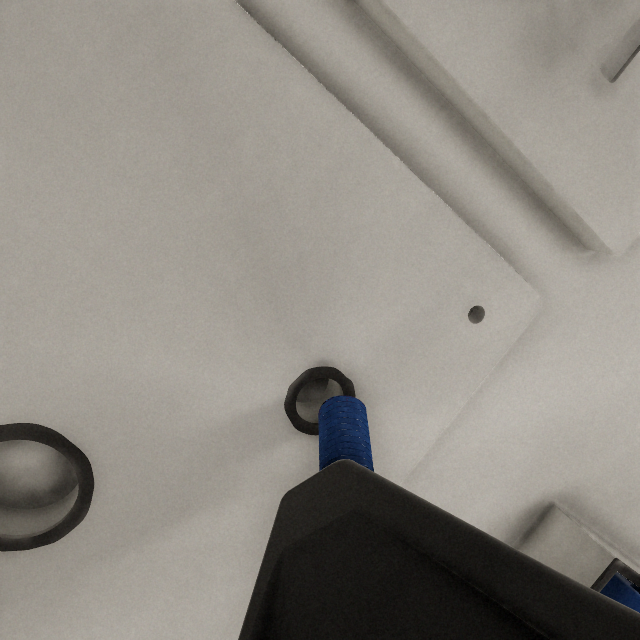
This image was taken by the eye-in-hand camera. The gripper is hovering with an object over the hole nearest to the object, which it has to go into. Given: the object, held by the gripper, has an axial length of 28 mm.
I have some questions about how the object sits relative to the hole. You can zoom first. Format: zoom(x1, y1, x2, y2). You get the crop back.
zoom(260, 330, 390, 460)
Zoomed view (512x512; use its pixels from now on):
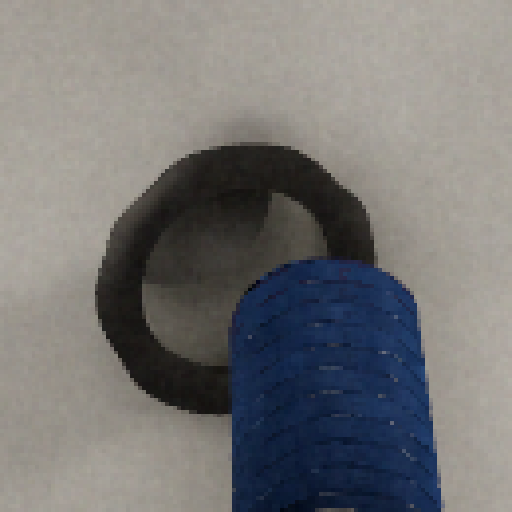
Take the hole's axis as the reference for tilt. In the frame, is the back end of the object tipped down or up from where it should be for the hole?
down
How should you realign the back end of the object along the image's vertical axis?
Tilt it up
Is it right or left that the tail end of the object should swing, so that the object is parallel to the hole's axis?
right
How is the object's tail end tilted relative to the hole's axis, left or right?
left
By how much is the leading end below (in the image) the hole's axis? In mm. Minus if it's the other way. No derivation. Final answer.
+1
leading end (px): (324, 322)
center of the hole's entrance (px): (239, 283)
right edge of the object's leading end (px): (419, 326)
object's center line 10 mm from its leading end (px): (336, 491)
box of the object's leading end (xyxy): [229, 247, 418, 393]
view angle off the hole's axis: 29°
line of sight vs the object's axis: 41°
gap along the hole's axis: 4 mm
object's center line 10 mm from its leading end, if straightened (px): (404, 428)
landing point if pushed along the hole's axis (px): (298, 287)
